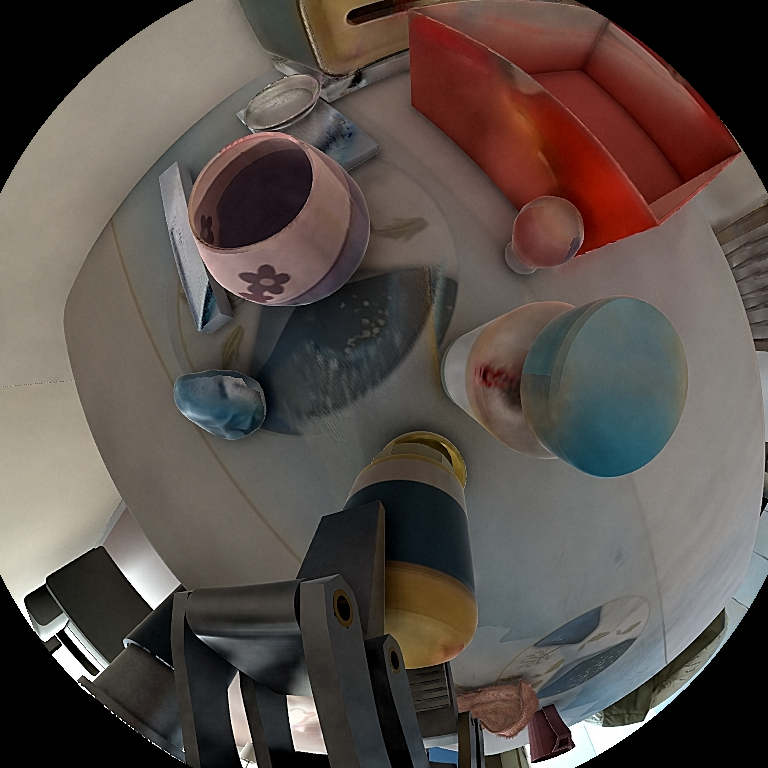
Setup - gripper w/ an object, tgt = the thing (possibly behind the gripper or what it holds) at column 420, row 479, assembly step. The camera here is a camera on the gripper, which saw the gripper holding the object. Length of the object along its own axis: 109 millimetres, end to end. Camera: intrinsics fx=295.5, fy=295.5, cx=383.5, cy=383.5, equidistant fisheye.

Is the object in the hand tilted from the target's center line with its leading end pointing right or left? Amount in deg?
6° right
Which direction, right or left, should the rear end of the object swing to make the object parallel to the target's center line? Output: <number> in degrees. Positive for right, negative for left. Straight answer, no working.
6
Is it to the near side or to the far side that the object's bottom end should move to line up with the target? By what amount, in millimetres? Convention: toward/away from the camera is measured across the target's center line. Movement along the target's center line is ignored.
4.9 mm to the far side
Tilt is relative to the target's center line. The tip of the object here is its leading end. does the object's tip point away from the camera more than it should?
no
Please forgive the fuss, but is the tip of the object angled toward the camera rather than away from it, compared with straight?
Yes
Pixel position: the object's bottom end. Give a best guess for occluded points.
(410, 480)
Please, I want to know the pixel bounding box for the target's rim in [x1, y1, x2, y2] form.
[377, 438, 462, 515]
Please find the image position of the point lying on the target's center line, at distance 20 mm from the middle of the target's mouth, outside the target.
(421, 491)
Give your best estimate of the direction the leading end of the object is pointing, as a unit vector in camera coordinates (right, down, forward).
[0.15, -0.26, 0.95]
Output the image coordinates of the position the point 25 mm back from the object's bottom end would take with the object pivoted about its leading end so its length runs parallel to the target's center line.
(411, 498)
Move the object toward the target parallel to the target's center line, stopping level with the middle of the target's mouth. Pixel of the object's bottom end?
(410, 473)
